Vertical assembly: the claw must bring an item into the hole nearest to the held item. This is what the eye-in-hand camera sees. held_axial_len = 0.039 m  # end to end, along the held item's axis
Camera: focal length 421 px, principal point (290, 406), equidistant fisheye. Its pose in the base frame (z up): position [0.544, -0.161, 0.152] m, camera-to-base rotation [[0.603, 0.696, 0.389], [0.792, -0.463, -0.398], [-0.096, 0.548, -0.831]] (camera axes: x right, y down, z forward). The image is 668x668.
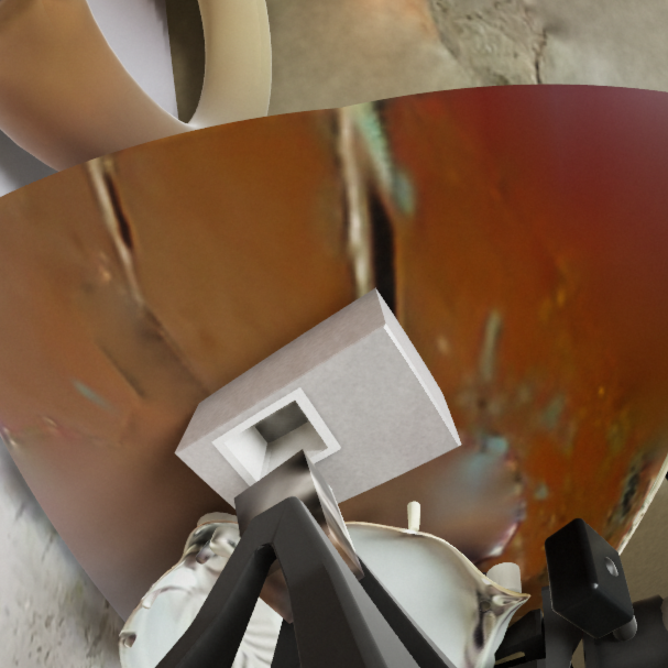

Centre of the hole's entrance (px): (275, 445)
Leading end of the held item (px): (282, 493)
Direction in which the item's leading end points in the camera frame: [-0.11, -0.39, 0.91]
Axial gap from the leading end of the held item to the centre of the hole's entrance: 16.6 mm
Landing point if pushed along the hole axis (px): (288, 458)
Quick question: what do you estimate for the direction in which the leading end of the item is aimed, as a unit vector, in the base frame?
[0.01, -0.27, -0.96]
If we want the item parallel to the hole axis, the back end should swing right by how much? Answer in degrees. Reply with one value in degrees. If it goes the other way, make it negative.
-10
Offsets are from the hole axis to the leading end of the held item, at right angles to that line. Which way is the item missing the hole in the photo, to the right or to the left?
It's missing it to the right.
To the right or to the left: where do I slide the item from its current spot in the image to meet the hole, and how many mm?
To the left, 4.9 mm
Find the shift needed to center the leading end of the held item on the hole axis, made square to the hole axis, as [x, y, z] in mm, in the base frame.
[-6.8, -0.1, 0.0]
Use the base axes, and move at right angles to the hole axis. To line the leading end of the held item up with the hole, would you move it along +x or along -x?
-x
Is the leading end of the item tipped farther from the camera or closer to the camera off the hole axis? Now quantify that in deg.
Farther, 12°
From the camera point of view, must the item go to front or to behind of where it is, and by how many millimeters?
To front, 4.7 mm
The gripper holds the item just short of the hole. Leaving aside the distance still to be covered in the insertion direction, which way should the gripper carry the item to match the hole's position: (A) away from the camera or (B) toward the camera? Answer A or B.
B
